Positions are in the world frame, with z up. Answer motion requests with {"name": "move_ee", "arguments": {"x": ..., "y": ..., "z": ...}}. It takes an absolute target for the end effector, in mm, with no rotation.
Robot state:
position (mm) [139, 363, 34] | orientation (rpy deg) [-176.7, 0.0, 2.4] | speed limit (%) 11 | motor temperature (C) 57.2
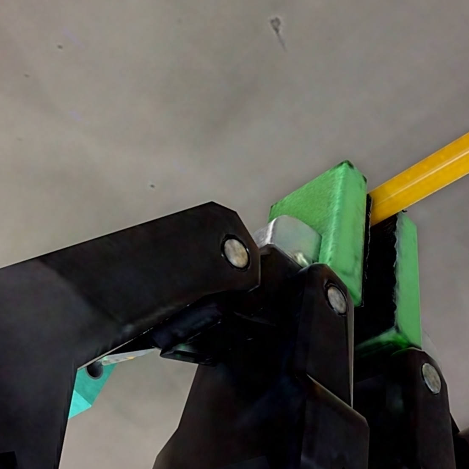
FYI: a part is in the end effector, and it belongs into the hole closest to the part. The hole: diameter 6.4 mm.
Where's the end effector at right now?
[139, 363, 34]
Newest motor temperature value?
57.2 C
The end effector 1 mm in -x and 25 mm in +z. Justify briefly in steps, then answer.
Now at [139, 363, 34]
Move by [-1, 0, 25]
x: 139 - 1 = 138
y: 363 + 0 = 363
z: 34 + 25 = 59
So: {"name": "move_ee", "arguments": {"x": 138, "y": 363, "z": 59}}
